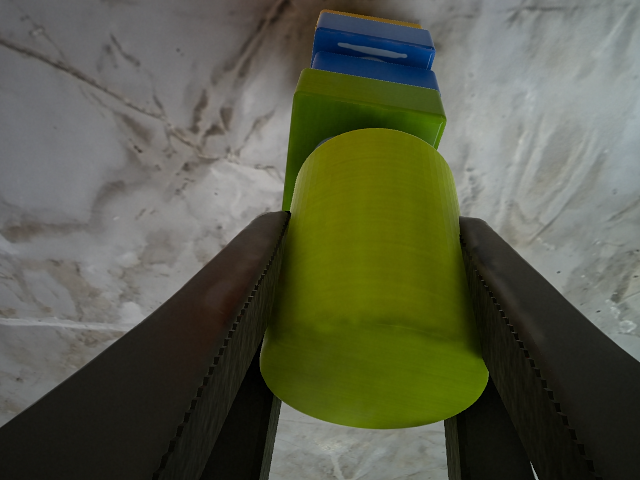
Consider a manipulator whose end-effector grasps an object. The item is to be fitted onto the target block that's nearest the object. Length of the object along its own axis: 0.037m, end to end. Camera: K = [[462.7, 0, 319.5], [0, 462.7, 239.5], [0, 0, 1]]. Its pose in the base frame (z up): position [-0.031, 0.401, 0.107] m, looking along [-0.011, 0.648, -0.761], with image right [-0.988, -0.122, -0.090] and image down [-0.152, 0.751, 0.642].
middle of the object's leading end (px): (373, 193)
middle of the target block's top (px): (356, 173)
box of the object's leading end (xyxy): [295, 125, 454, 248]
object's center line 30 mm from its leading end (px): (371, 334)
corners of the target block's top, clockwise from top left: (292, 93), (448, 117), (409, 238), (281, 218)
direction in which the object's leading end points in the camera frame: [0.09, -0.71, 0.70]
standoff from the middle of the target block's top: 9.8 mm
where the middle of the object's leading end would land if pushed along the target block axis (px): (373, 165)
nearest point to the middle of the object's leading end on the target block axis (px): (355, 201)
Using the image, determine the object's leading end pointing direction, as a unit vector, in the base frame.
[0.01, -0.09, -1.00]
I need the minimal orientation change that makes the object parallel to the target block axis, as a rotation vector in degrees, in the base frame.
[5, 1, 0]
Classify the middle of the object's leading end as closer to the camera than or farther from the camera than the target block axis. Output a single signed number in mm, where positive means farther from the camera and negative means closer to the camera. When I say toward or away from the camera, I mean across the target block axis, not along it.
-1.7
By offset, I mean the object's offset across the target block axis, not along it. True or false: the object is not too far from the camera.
True
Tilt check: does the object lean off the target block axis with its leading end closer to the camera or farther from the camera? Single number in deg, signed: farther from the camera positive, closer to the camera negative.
-5
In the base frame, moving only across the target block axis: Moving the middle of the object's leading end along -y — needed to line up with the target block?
no
